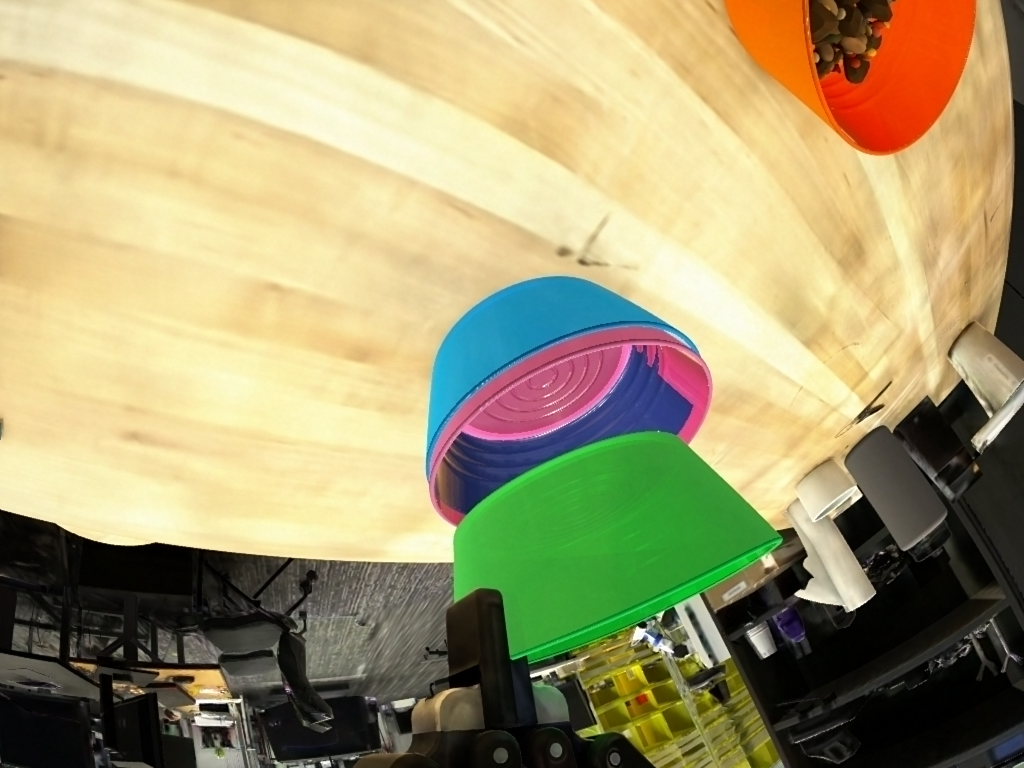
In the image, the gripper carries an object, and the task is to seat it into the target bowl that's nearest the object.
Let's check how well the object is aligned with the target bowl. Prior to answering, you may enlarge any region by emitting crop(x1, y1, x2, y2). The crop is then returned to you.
crop(270, 110, 850, 690)
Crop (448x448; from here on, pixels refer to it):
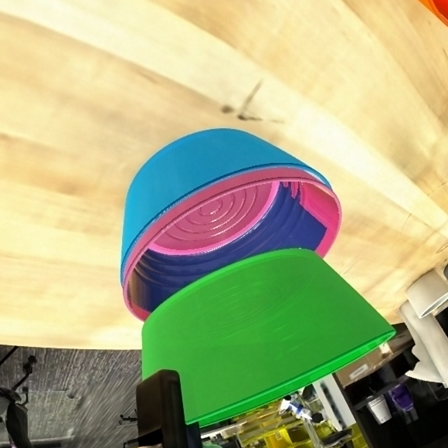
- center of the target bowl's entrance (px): (241, 269)
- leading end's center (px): (234, 301)
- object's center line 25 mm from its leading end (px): (254, 348)
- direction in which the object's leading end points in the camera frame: [-0.32, -0.76, 0.57]
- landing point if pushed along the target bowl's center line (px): (224, 278)

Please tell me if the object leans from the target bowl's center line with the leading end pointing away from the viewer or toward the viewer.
toward

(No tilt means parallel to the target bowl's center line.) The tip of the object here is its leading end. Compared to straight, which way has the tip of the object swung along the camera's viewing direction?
Toward the camera

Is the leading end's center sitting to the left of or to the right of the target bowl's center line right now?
left

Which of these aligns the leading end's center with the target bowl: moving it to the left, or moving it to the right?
right

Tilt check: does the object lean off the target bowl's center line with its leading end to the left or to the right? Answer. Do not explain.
right

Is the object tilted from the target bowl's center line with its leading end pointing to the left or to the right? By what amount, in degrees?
2° right
